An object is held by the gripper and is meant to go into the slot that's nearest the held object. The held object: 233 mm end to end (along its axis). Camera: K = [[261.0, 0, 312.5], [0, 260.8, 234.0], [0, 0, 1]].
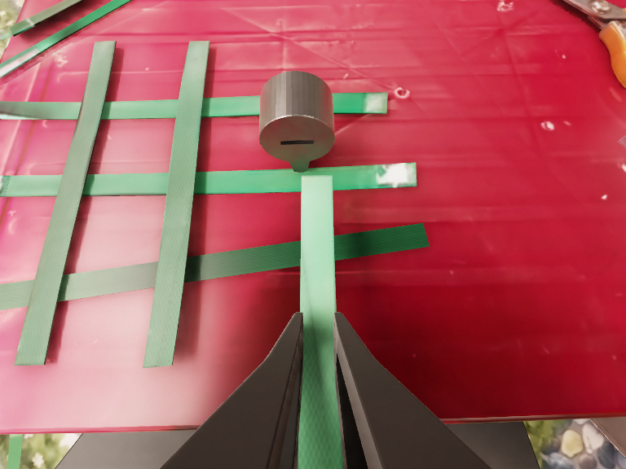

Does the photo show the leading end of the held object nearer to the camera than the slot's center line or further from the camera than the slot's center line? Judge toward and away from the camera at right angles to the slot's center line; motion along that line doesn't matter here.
Nearer
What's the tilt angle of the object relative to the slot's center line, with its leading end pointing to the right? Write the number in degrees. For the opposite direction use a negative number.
1
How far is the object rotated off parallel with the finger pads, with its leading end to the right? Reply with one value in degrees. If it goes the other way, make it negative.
0
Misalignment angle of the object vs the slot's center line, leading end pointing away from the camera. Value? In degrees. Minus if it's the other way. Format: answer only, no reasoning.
5
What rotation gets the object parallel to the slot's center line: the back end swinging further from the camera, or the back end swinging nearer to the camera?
Further
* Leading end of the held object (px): (316, 175)
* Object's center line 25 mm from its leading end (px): (317, 220)
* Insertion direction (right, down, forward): [-0.03, -0.96, 0.28]
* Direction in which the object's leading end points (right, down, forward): [0.00, -0.93, 0.36]
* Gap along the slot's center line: 21.8 mm
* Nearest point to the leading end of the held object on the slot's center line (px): (297, 178)
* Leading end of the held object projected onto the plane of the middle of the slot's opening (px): (315, 139)
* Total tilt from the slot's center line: 5°
